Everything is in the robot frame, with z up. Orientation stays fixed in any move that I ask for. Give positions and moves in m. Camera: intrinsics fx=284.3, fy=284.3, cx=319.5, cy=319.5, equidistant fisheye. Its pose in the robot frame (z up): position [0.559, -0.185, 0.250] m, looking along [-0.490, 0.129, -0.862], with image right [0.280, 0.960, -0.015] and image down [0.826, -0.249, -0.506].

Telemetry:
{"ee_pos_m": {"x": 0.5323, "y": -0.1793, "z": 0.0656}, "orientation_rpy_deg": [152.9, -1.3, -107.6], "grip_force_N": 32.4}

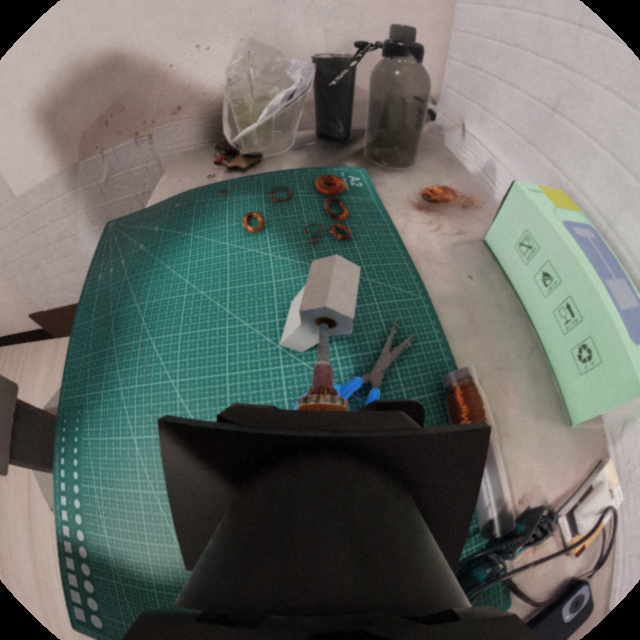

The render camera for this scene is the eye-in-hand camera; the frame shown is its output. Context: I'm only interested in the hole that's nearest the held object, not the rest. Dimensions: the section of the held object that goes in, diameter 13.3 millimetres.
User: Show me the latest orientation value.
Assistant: [152.9, -1.3, -107.6]
